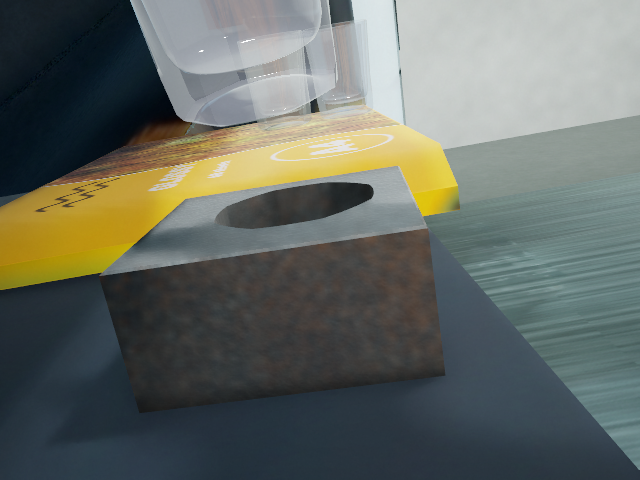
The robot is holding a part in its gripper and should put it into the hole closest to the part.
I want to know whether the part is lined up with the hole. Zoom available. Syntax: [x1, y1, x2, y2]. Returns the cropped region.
[90, 0, 480, 390]
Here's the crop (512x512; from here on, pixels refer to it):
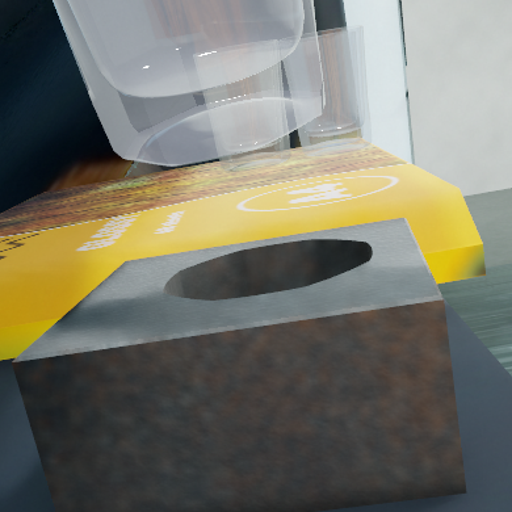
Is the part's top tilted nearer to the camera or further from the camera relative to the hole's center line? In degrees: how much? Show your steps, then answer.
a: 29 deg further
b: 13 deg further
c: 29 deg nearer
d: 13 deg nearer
If it were straight, the part would be seen about 88° from end-on
It's seen about 75° from end-on
Its top leans 88 - 75 = 13° nearer to the camera, so its leading end points further from the camera
Final answer: d
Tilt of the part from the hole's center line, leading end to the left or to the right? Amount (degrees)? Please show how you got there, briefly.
Leading end at (225, 128)
20 mm back along its center line: (196, 22)
If it were straight, that would be at (205, 20)
The difference has a component of 8.6 px to the left
At about 5.43 px/mm, that's 8.6 / 5.43 = 1.6 mm
Its top leans asin(1.6 / 20) = 5° that way, so its leading end points to the right
Final answer: right, 5 deg
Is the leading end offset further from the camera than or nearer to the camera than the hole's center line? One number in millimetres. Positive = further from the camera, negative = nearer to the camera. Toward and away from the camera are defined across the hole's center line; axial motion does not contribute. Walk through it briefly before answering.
Leading end at (225, 128), hole at (268, 266)
Gap along the axis ≈ 30.1 mm
Pushed straight in, it lands at (254, 276)
Its miss has a component of 7.6 px nearer to the camera
Scale that way ≈ 1.08 px/mm
Offset = 7.6 / 1.08 = 7.0 mm
Final answer: -7.0
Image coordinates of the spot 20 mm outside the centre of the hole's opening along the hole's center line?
(251, 173)
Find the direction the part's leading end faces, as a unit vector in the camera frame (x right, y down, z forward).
[0.22, 0.84, 0.50]
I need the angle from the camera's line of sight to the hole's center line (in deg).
77 deg
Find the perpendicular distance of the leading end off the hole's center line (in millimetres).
7.8 mm
